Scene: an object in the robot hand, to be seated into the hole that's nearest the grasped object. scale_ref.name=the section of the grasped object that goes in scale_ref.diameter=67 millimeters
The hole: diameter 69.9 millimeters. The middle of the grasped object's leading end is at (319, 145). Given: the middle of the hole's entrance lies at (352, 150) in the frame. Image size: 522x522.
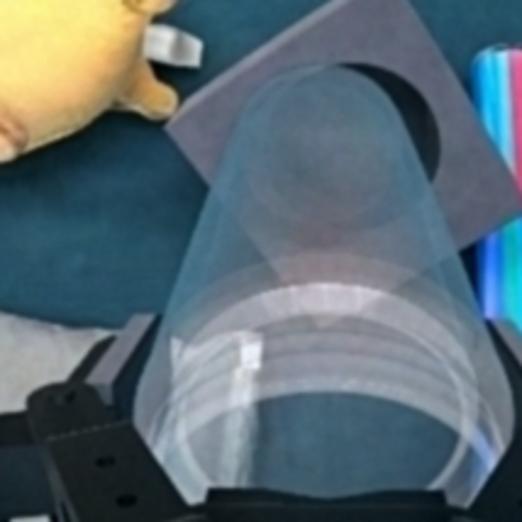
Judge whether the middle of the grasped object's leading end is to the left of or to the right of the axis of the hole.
Left

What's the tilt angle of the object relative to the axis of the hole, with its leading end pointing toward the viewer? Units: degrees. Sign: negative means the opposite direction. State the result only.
1.0

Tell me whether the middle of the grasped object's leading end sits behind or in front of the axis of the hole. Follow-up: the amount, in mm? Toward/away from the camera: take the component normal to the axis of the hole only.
In front, 4 mm

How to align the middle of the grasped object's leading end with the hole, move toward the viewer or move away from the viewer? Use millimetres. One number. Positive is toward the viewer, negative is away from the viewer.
-4
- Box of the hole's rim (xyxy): [264, 63, 440, 231]
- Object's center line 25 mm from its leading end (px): (319, 166)
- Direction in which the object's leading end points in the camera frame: [0.03, -0.51, 0.86]
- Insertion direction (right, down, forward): [0.04, -0.49, 0.87]

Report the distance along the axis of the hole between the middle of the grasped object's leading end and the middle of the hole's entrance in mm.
Can't tell exactly from this far: about 0 to 18 mm. A closer look would settle it.
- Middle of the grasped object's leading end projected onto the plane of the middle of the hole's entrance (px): (319, 142)
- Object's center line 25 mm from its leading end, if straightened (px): (319, 165)
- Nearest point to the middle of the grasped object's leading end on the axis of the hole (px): (353, 152)
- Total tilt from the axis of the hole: 1.1°
